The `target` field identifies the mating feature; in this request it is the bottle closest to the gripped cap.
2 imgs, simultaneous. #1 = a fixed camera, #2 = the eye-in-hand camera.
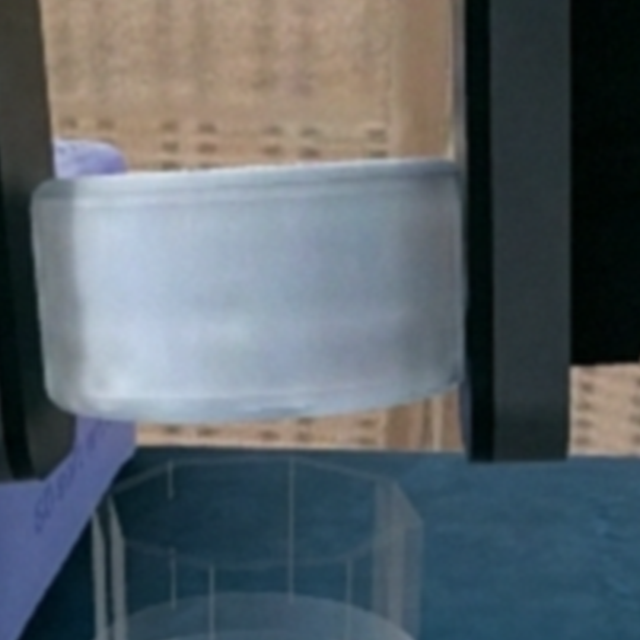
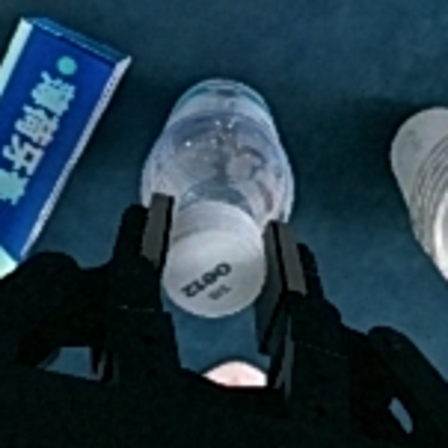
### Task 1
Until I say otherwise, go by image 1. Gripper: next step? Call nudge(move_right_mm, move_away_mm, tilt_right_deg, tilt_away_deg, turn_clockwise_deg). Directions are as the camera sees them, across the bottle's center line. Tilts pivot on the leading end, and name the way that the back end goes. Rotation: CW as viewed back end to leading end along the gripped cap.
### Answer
nudge(-0.3, -0.3, 3, -11, 0)
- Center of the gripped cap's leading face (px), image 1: x=258, y=395
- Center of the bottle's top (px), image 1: x=254, y=508
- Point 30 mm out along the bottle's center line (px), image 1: x=255, y=91
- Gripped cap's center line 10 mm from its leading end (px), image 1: x=250, y=255
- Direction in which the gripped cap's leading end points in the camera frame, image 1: [0.05, 0.96, 0.27]
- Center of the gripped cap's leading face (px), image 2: x=212, y=244
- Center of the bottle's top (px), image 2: x=214, y=233
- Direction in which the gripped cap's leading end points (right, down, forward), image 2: [0.02, -0.41, 0.91]
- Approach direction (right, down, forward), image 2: [0.05, -0.23, 0.97]
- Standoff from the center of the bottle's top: 8.6 mm
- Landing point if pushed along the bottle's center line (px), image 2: x=212, y=233
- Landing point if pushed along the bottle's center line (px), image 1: x=258, y=507
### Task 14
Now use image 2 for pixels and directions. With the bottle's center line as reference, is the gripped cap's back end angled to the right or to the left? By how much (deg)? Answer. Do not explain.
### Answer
2° right
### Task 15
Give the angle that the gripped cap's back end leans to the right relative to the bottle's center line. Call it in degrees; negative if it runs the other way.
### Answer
+2
